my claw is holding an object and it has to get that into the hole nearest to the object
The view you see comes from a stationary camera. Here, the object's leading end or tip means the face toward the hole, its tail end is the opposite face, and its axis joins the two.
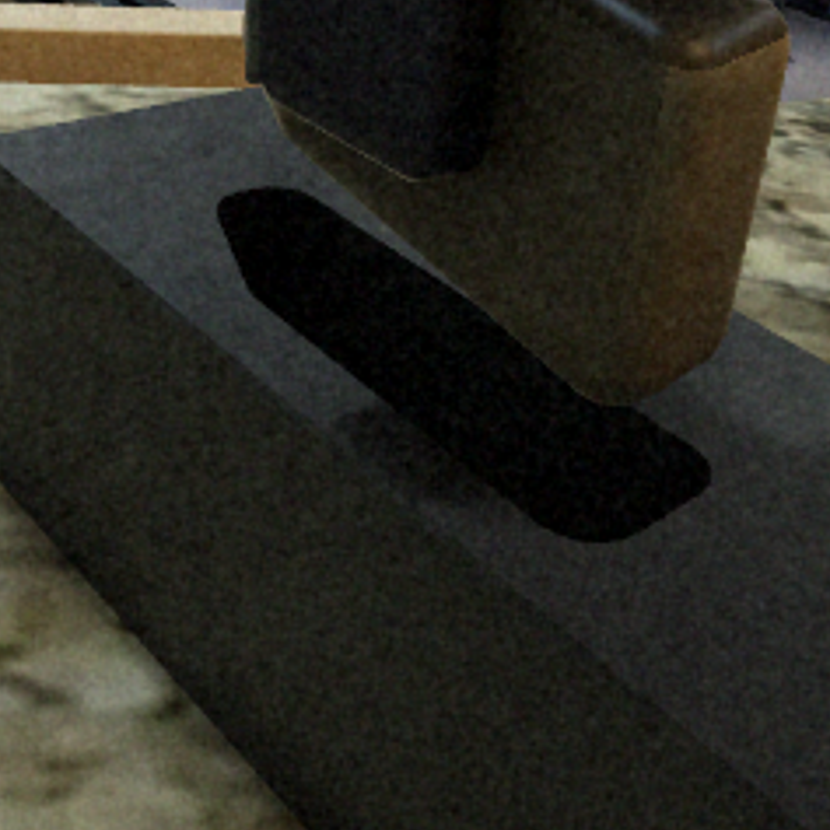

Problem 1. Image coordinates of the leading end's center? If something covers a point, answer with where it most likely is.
(427, 203)
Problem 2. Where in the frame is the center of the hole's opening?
(407, 334)
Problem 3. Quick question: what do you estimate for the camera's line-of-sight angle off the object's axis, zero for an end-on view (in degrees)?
59.7 degrees
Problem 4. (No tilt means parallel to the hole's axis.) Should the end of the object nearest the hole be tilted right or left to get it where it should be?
right
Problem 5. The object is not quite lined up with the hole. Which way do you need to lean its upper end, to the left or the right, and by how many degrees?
To the left, 3.6°
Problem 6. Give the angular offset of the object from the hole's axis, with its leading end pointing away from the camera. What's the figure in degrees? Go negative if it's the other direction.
6.3
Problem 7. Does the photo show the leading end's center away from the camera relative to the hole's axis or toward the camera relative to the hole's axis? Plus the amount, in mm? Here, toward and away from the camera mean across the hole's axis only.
away, 1 mm
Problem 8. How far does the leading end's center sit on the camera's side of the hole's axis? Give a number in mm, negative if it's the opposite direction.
-1
